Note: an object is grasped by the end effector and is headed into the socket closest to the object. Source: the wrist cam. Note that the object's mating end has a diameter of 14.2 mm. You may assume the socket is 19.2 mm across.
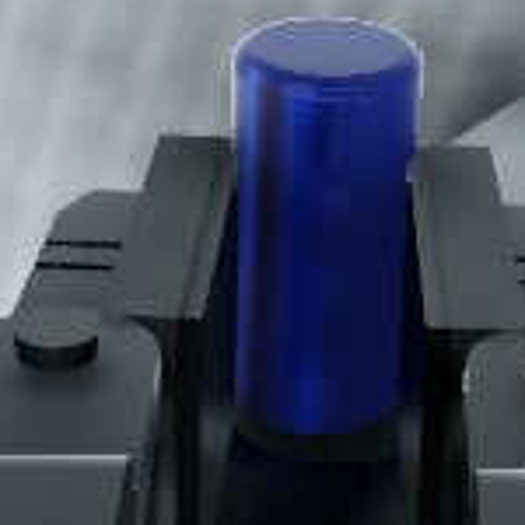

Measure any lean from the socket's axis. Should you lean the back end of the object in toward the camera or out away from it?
toward

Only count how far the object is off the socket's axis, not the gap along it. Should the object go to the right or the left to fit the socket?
It should go to the right.

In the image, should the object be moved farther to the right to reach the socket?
Yes
